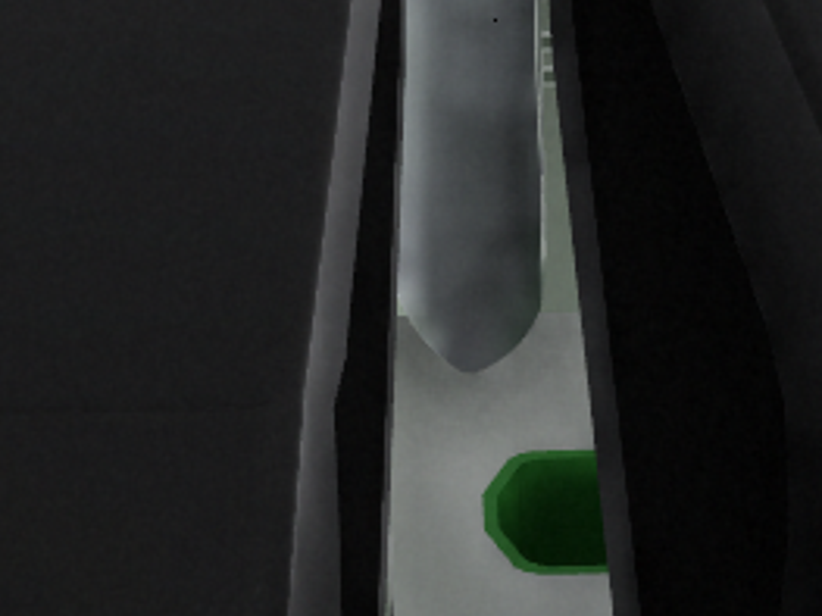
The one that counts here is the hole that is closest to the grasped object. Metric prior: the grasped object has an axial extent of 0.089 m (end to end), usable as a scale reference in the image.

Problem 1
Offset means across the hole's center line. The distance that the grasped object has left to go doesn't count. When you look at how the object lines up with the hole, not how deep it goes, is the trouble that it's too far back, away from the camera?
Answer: Yes
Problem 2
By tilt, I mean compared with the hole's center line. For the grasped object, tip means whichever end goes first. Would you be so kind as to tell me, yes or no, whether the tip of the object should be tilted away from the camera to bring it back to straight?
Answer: No
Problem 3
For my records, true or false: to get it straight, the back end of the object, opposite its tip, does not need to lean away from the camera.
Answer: False
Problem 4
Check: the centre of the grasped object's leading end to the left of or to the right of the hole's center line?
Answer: Left
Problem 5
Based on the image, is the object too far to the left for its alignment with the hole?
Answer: Yes
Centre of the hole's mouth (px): x=596, y=510
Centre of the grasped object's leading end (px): x=469, y=360
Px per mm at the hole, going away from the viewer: 15.9
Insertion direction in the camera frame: [0.01, 0.81, 0.59]
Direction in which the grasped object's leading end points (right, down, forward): [0.01, 0.76, 0.65]
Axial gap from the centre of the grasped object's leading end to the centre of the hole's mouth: 5.5 mm
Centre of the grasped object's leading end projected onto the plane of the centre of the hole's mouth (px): x=468, y=426
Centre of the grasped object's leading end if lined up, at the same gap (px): x=599, y=444
